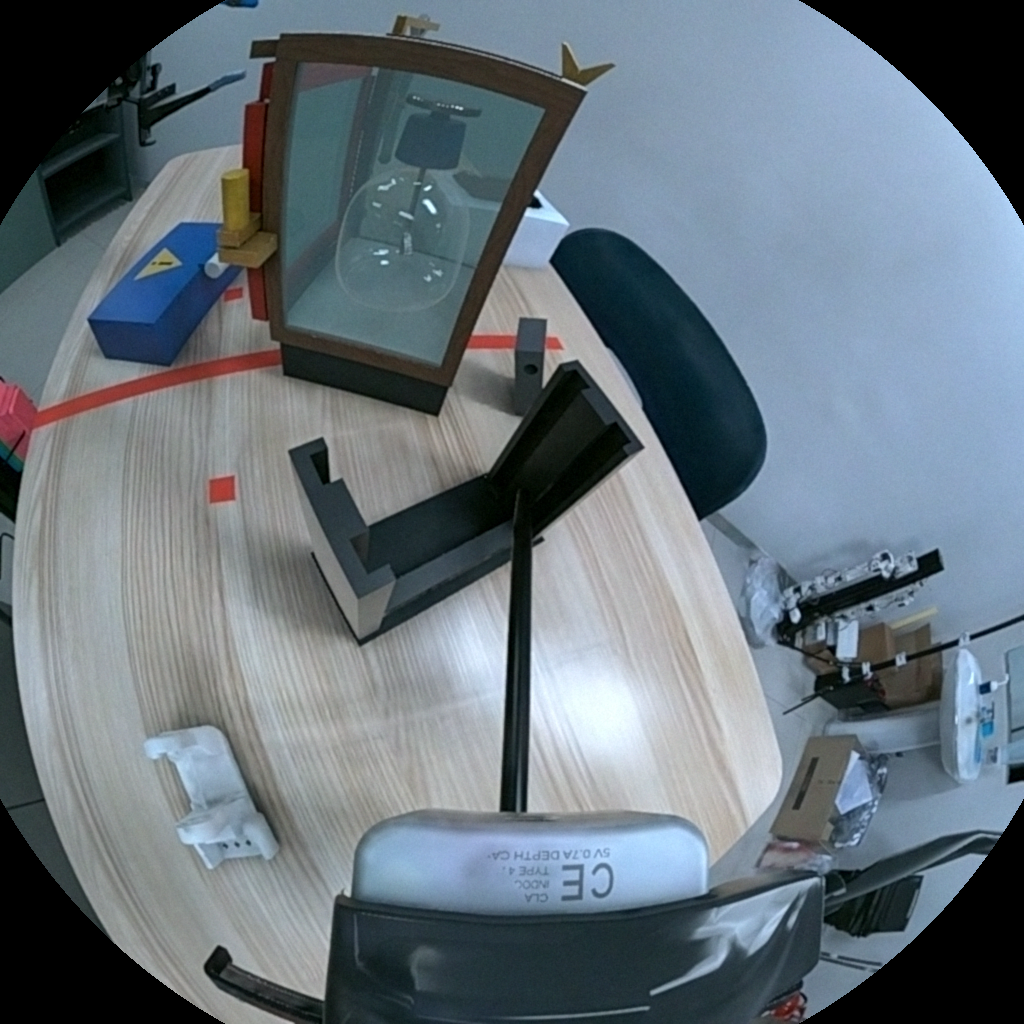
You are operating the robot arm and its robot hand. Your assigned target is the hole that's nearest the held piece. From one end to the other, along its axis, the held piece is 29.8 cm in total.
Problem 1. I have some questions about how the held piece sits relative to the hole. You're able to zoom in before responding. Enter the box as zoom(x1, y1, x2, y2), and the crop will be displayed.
zoom(420, 330, 690, 600)
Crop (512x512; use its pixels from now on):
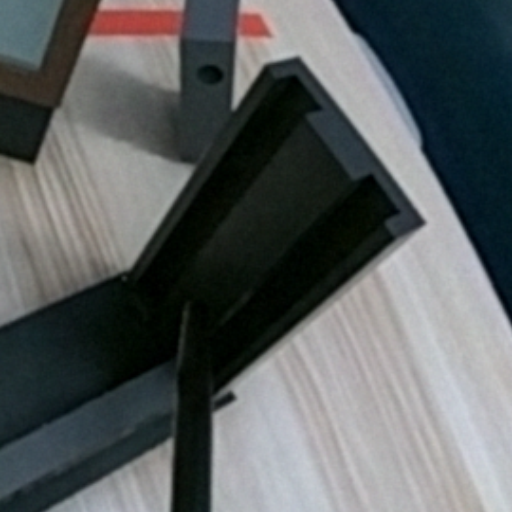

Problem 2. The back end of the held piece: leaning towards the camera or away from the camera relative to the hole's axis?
towards

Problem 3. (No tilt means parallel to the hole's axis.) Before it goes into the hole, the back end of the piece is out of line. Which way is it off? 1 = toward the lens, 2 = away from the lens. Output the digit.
1

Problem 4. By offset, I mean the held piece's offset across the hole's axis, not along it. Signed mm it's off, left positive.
-4 mm

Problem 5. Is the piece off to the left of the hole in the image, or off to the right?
It's off to the right.

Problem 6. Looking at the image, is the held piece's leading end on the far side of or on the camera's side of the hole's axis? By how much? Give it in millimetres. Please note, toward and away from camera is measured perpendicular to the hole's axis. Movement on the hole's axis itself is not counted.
far side, 6 mm

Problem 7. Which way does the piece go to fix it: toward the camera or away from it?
Toward the camera, 6 mm.
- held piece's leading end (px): (196, 303)
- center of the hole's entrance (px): (210, 75)
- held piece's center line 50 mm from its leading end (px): (193, 431)
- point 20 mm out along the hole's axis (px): (206, 110)
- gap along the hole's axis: 102 mm
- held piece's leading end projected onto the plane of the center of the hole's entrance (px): (218, 86)
